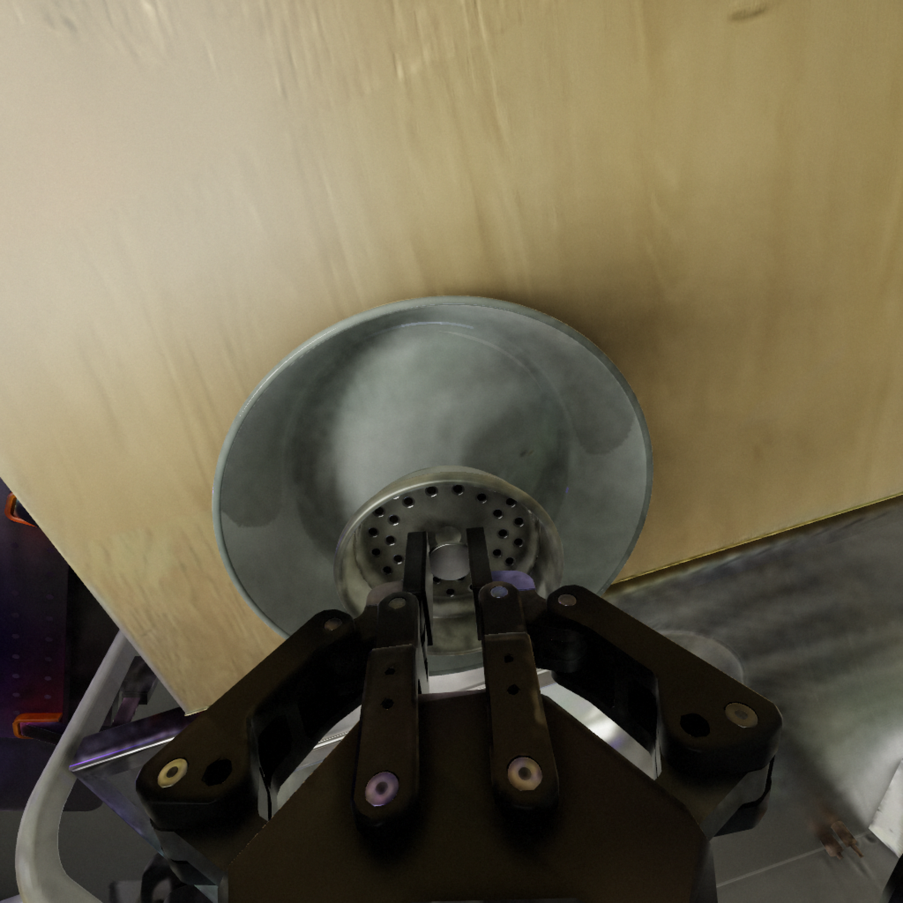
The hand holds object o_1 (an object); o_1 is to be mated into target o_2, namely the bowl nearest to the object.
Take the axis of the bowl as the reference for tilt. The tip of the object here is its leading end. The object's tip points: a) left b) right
b
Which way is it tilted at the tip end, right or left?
right
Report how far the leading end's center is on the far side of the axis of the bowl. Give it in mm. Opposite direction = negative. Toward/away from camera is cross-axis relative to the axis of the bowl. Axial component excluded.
1
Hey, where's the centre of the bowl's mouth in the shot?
(449, 523)
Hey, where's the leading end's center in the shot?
(446, 535)
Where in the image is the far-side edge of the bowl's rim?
(489, 663)
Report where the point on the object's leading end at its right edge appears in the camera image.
(527, 517)
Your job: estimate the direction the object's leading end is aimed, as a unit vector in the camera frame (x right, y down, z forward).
[-0.05, -0.46, 0.88]
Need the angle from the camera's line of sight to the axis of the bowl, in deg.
36
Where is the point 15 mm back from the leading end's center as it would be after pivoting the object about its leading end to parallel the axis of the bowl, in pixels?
(453, 559)
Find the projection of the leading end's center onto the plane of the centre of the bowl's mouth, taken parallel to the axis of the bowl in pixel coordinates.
(444, 526)
